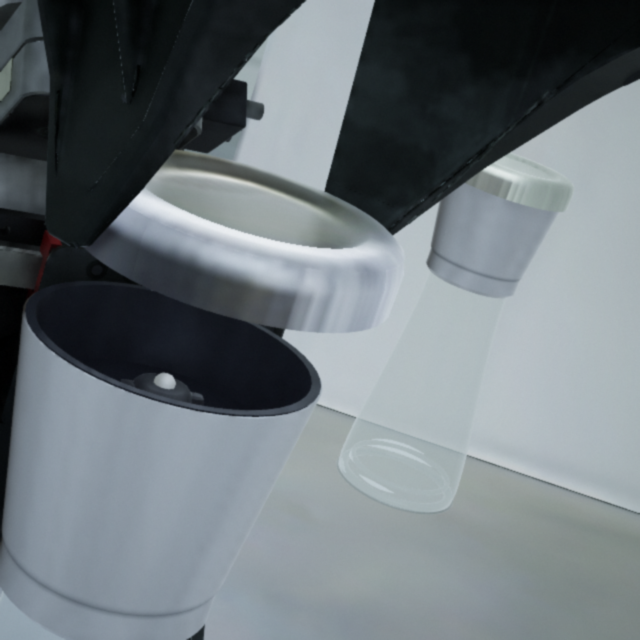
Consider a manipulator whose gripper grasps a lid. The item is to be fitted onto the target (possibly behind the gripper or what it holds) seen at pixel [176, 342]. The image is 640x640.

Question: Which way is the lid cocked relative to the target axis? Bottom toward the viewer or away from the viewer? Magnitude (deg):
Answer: 0.9° away

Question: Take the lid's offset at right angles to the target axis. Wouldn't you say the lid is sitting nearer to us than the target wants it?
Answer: Yes

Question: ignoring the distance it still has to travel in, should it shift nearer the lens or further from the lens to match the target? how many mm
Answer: further from the lens, 1 mm

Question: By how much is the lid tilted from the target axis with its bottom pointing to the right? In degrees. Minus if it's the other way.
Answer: 0.8
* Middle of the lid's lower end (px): [233, 261]
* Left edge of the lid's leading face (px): [73, 214]
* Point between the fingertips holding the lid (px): [238, 258]
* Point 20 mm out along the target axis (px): [204, 251]
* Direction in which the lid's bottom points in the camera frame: [-0.29, 0.90, 0.31]
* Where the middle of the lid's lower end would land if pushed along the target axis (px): [205, 353]
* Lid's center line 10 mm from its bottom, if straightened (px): [248, 214]
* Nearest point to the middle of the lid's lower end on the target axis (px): [204, 250]
